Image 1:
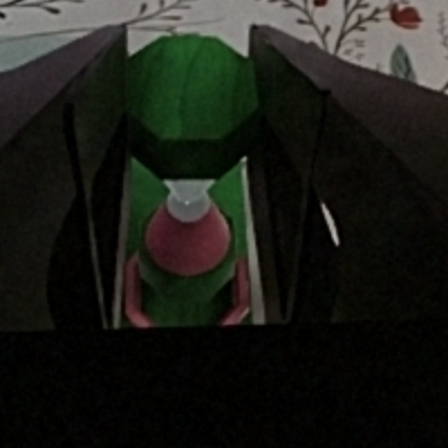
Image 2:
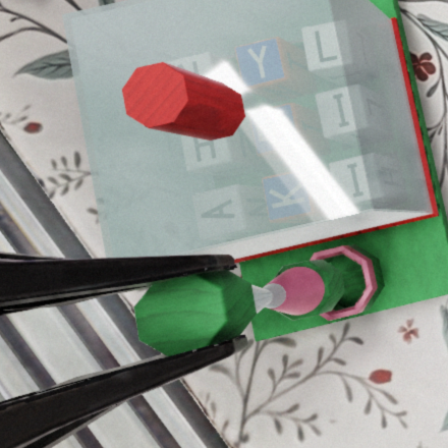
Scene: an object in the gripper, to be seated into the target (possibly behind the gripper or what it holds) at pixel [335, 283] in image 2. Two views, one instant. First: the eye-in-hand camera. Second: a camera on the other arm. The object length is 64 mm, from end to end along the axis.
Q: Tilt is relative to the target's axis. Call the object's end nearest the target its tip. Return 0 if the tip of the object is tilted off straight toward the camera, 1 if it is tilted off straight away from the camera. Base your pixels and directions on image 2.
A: 1
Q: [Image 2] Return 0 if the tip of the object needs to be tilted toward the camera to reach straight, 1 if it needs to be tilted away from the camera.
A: 0
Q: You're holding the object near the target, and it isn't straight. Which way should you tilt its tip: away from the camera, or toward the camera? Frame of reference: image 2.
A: toward
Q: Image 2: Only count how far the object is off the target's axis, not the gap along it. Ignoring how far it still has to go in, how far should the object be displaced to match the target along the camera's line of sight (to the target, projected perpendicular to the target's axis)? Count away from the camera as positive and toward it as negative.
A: +2.3 mm
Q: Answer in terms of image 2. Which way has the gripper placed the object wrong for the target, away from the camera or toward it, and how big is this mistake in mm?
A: Toward the camera, 2.3 mm.
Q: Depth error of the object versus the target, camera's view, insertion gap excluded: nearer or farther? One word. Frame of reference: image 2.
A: nearer
